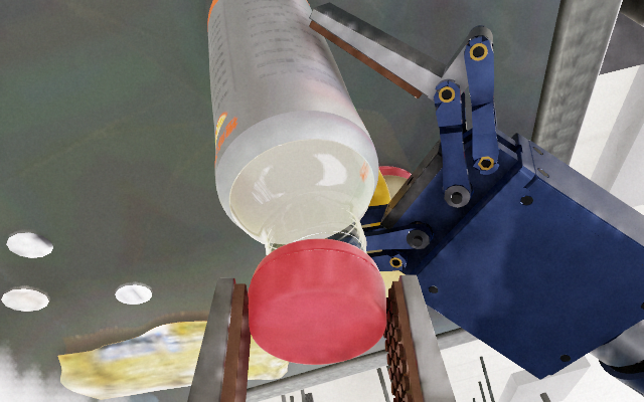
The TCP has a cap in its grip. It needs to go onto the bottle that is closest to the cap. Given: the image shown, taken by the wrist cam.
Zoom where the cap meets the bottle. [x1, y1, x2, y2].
[220, 170, 400, 350]
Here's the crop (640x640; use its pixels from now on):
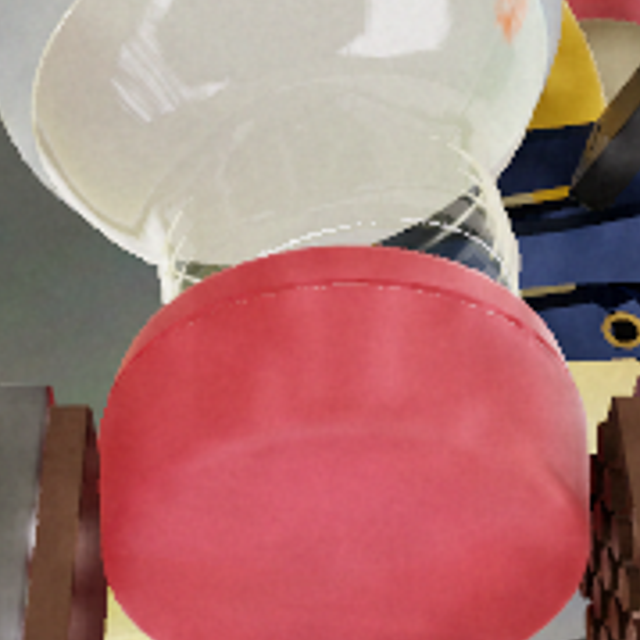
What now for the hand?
Tilt the cap's rear end 9° to the right and 6° further from the camera, pivoting on its leading end. Shift the cap 2 mm to the right. Then guide it straight on.
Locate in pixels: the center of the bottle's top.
(353, 331)
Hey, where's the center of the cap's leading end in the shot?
(341, 389)
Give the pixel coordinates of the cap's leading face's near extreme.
(307, 235)
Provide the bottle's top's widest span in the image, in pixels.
344
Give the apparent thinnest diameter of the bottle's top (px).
198
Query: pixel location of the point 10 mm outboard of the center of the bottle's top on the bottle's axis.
(377, 428)
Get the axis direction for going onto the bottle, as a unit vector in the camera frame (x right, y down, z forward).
[-0.20, -0.71, 0.68]
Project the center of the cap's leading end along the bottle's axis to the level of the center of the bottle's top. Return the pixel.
(329, 336)
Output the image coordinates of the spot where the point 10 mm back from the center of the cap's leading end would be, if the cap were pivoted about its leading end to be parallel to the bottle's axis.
(365, 493)
